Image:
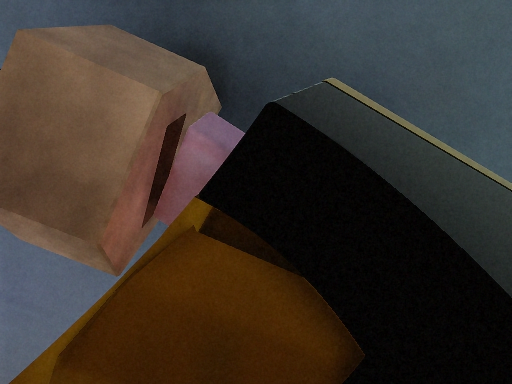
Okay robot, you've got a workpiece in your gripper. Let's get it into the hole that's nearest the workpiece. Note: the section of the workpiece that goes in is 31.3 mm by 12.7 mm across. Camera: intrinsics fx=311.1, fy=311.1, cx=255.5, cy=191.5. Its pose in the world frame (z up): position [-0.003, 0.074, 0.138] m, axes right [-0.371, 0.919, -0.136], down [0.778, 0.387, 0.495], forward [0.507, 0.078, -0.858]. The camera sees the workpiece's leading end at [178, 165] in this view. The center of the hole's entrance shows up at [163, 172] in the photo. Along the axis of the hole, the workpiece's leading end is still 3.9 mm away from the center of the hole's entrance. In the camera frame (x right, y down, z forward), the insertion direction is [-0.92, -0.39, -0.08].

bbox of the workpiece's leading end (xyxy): [148, 106, 211, 218]
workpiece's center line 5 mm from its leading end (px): [195, 176]
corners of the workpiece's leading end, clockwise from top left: [185, 125], [211, 106], [172, 193], [148, 218]
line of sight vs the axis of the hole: 78°
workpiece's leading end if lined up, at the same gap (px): [176, 178]
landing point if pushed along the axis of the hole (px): [163, 159]

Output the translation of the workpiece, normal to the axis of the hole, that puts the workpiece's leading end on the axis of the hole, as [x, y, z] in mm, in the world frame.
[5.8, 0.0, -3.1]

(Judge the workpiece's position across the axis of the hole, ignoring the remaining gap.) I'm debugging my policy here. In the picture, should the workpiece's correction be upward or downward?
Downward

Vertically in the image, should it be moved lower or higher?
Lower

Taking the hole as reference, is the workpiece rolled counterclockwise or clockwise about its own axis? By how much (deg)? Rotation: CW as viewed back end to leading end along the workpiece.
counterclockwise, 7°

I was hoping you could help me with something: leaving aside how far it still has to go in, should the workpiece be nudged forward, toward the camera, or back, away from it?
back

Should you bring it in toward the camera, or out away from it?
Out away from it

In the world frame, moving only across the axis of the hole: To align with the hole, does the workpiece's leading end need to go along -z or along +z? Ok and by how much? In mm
-z, 3.1 mm

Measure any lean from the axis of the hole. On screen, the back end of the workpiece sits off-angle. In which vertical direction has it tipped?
Down

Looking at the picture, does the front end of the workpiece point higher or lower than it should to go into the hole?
higher

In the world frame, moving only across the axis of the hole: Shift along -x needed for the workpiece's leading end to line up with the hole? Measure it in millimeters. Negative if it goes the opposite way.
-5.8

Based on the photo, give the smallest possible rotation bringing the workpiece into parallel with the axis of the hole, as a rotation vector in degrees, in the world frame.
[-7, 0, 7]

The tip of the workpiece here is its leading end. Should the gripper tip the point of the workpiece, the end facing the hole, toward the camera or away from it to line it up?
Toward the camera
